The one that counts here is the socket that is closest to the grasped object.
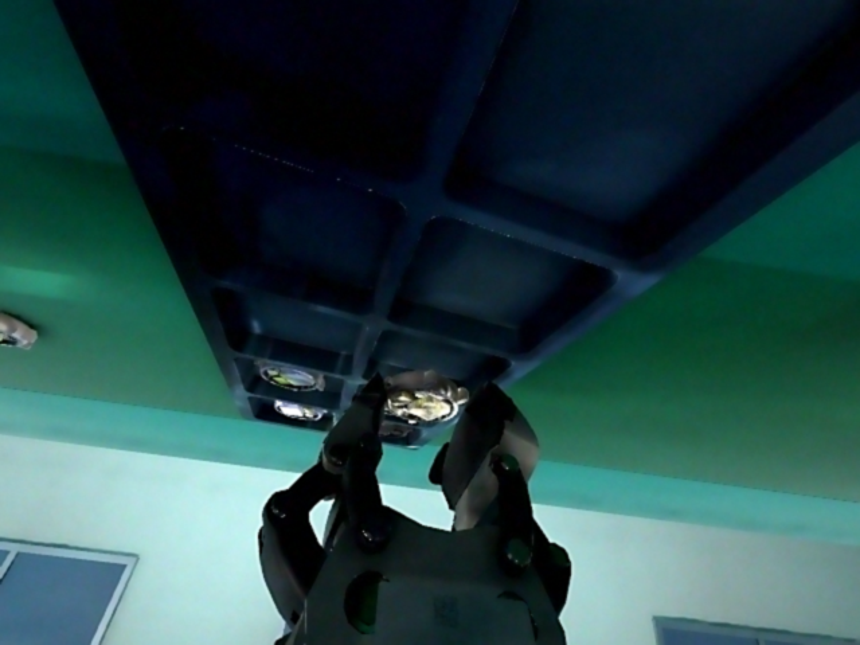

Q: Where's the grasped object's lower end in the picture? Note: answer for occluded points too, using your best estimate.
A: (422, 388)

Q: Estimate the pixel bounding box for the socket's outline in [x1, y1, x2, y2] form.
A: [360, 327, 516, 402]

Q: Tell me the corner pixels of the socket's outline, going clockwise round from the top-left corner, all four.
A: (381, 327), (516, 361), (464, 402), (360, 379)

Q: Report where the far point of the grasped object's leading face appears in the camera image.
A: (421, 405)

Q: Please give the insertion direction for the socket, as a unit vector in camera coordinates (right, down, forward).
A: [0.10, -0.84, 0.53]

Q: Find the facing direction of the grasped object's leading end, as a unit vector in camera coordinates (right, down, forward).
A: [0.09, -0.77, 0.63]

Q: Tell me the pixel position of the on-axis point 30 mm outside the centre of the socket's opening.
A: (423, 430)

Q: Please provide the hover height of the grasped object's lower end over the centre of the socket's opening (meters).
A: 0.0097

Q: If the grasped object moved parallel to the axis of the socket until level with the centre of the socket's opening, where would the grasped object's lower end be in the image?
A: (425, 371)

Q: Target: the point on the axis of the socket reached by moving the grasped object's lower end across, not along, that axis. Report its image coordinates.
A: (428, 389)

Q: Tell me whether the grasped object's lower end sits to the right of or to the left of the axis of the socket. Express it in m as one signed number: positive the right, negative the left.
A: -0.0027

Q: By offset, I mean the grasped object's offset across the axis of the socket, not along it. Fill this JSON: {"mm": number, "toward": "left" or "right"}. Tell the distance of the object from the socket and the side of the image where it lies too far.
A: {"mm": 2.7, "toward": "left"}

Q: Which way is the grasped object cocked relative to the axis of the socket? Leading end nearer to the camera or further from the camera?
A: further

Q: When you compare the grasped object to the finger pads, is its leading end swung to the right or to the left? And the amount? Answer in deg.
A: 0 degrees
